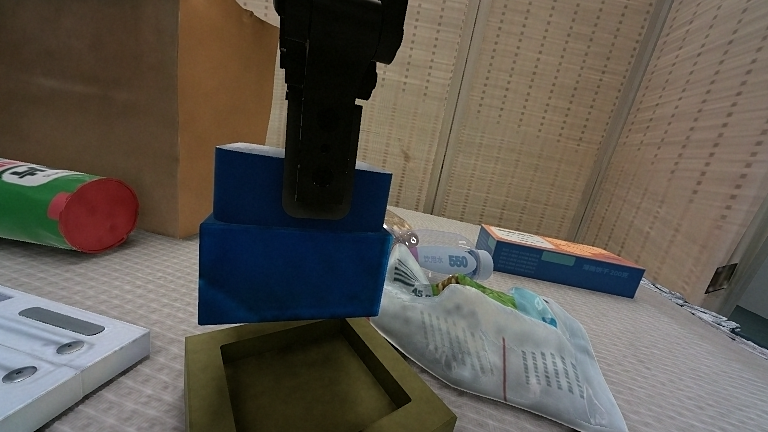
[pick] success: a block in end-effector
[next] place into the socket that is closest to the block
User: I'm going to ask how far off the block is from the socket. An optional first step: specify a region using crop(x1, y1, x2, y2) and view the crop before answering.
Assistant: crop(160, 92, 500, 432)
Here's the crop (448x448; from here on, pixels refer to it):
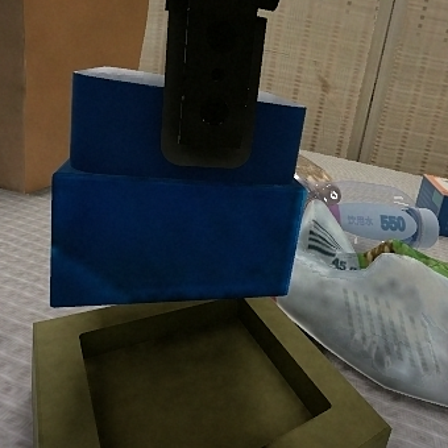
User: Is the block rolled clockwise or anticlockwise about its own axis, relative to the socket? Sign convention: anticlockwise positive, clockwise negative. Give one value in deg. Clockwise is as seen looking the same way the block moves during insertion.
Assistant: -17.6
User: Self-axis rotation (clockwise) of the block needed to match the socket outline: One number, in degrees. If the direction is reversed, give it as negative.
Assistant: -17.6
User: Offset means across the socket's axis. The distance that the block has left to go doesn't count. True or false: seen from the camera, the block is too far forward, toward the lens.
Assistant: False
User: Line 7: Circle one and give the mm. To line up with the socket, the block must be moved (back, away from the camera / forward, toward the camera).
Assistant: Forward, toward the camera, 19.6 mm
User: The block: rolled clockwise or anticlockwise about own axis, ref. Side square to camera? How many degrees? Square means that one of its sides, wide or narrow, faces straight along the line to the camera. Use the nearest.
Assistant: 4.2° anticlockwise
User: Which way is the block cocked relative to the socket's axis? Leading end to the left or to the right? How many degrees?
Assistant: 0.8° right
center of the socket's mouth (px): [201, 369]
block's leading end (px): [179, 246]
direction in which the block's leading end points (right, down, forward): [-0.17, 0.96, 0.23]
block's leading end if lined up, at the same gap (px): [214, 278]
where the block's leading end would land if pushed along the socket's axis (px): [168, 328]
